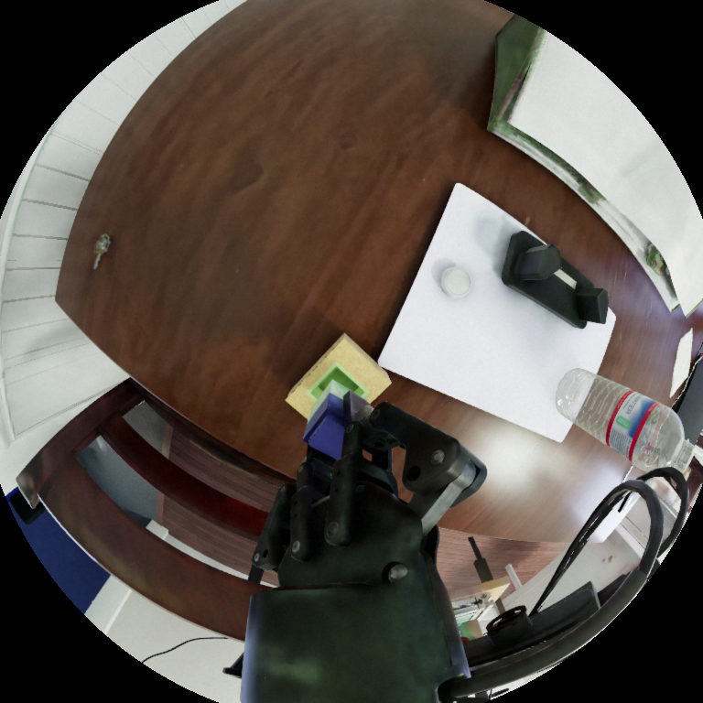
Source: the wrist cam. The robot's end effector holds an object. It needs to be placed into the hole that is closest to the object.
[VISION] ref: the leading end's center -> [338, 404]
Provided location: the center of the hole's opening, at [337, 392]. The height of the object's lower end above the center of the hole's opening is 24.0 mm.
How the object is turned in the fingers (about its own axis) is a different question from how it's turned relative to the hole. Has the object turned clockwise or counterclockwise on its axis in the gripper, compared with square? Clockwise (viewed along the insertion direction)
Counterclockwise
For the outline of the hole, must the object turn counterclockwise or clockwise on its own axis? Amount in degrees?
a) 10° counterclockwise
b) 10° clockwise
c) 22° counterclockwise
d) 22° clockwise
b
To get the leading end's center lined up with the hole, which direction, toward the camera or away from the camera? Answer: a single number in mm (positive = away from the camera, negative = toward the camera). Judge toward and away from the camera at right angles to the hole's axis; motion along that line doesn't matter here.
0
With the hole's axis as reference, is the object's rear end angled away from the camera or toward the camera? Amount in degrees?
9° away
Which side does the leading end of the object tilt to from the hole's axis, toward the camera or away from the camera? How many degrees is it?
9° toward
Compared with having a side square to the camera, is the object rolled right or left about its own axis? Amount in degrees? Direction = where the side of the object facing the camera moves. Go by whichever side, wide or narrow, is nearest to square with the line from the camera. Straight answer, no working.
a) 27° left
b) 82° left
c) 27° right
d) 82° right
c
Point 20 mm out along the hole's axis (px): [336, 401]
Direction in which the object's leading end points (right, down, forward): [0.01, -0.35, 0.94]
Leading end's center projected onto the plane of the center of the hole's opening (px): [340, 393]
